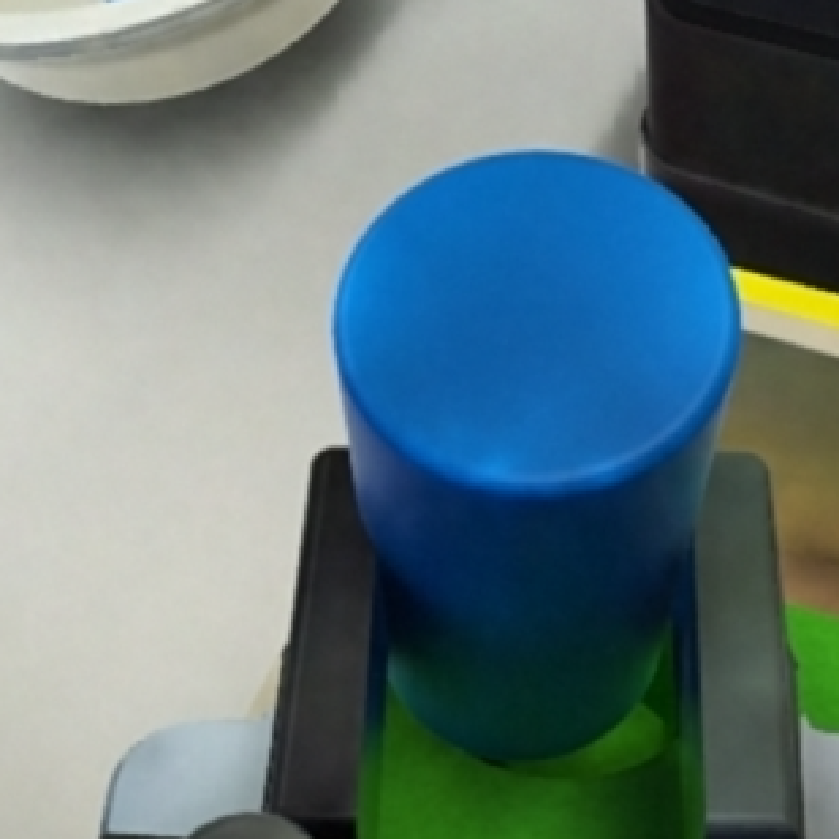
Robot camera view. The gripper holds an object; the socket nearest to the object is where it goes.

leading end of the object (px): [519, 626]
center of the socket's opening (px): [556, 674]
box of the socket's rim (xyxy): [415, 585, 699, 778]
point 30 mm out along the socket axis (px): [569, 436]
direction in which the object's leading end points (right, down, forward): [0.05, 0.49, 0.87]
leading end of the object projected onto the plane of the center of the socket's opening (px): [517, 676]

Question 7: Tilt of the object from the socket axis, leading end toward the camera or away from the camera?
away

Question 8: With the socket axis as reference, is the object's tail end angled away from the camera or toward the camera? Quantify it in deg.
toward, 27.6 degrees

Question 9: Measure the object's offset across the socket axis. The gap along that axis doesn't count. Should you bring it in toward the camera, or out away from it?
Out away from it
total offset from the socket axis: 0.004 m
